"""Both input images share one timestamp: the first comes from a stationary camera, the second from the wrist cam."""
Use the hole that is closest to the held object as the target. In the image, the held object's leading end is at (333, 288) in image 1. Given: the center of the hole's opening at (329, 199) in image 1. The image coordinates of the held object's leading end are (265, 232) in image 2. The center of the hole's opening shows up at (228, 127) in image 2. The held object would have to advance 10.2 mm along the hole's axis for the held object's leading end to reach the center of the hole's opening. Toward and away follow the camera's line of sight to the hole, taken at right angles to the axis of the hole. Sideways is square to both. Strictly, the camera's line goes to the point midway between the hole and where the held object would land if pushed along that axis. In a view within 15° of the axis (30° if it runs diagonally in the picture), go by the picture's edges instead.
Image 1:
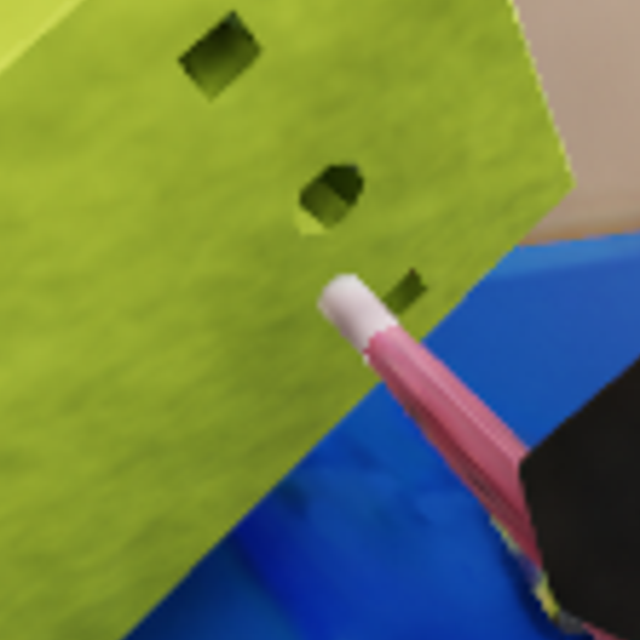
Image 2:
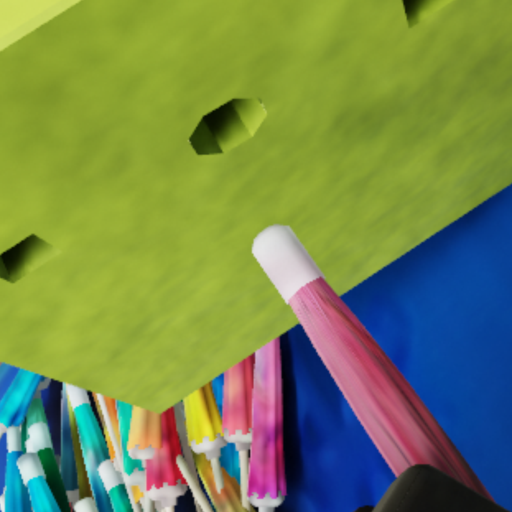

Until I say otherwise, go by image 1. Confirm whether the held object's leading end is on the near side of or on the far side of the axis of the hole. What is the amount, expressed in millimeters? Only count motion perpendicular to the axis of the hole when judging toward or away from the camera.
near side, 3.6 mm
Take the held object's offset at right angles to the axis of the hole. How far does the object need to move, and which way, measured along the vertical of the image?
6.7 mm toward the top
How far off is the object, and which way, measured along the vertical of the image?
6.7 mm toward the bottom
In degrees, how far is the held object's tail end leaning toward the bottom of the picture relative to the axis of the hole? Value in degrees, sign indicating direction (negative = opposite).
+5
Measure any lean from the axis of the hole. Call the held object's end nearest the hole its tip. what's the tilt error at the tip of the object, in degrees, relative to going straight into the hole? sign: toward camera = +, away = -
+3°
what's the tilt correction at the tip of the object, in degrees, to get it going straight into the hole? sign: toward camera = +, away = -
-3°
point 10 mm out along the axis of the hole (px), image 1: (390, 252)
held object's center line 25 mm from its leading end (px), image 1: (489, 460)
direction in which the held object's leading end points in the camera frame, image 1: [-0.67, -0.68, 0.29]
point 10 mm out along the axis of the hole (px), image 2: (271, 195)
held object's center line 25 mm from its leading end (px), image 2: (396, 420)
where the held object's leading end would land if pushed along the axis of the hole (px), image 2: (225, 165)
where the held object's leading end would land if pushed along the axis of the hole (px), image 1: (270, 231)
